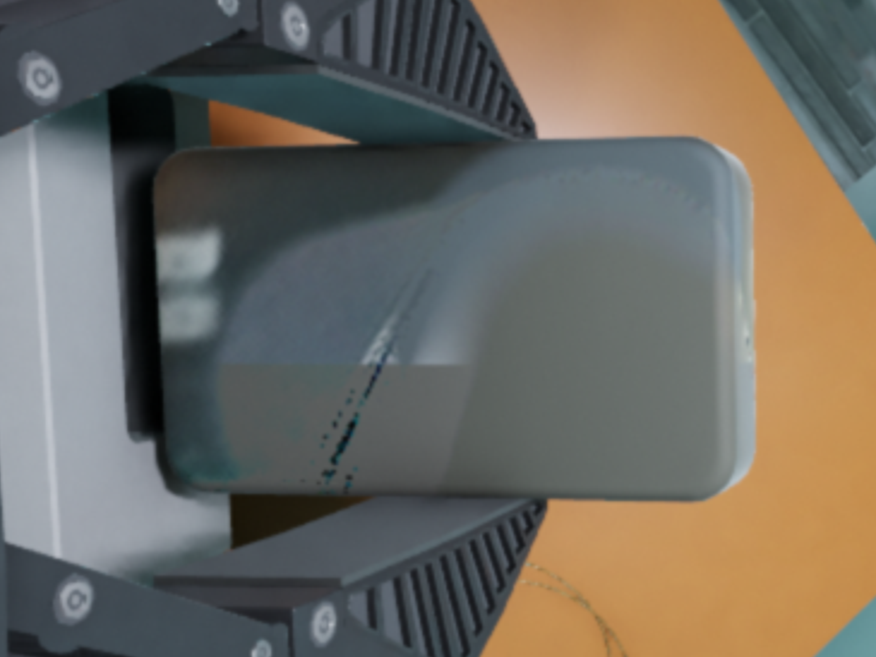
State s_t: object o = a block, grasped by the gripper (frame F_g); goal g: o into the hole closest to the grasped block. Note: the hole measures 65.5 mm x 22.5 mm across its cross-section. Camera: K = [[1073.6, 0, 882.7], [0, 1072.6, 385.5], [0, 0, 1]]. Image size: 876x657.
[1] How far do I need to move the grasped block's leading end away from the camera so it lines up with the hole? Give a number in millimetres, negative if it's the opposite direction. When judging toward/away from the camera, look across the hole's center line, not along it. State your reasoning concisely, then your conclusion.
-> Leading end at [191, 321], hole at [151, 259]
Gap along the axis ≈ 5.4 mm
Pushed straight in, it lands at [159, 322]
Its miss has a component of 3.8 px away from the camera
Scale that way ≈ 2.87 px/mm
Offset = 3.8 / 2.87 = 1.3 mm
Answer: -1.3
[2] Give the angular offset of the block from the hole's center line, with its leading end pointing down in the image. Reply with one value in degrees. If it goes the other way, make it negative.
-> 0
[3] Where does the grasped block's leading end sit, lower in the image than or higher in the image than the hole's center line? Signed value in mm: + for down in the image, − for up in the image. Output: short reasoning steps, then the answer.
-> Leading end at [191, 321], hole at [151, 259]
Gap along the axis ≈ 5.4 mm
Pushed straight in, it lands at [159, 322]
Its miss has a component of 63.1 px down in the image
Scale that way ≈ 5.49 px/mm
Offset = 63.1 / 5.49 = 11.5 mm
Answer: +11.5
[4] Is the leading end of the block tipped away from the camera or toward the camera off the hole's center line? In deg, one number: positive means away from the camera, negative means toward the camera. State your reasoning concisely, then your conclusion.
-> If it were straight, the block would be seen about 65° from end-on
It's seen about 50° from end-on
Its tail end leans 65 - 50 = 15° toward the camera, so its leading end points away from the camera
Answer: +15
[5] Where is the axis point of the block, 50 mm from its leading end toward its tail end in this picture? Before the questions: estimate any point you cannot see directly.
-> [445, 321]
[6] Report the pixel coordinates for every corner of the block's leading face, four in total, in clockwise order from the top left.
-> [144, 165], [219, 177], [232, 462], [161, 476]
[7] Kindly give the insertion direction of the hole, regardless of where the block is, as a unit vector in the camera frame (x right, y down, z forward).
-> [-0.99, 0.02, -0.14]
